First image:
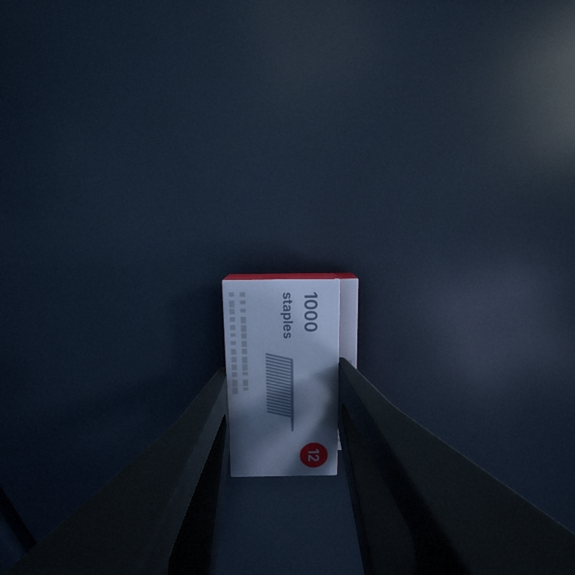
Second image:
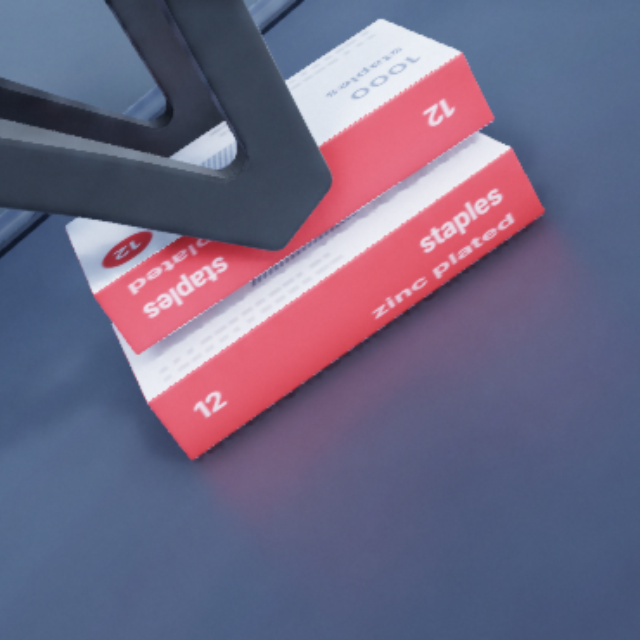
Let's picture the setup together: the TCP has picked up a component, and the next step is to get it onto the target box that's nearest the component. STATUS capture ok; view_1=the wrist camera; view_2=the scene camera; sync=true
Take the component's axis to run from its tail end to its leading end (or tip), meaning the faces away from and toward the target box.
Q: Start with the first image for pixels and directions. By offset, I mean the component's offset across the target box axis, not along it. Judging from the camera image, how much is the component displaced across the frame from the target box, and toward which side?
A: 9 mm toward the left
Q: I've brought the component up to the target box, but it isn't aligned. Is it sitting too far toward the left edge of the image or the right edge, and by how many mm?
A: The left edge, 9 mm
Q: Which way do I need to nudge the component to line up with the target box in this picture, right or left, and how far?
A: Right, 9 mm
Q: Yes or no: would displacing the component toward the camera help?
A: No
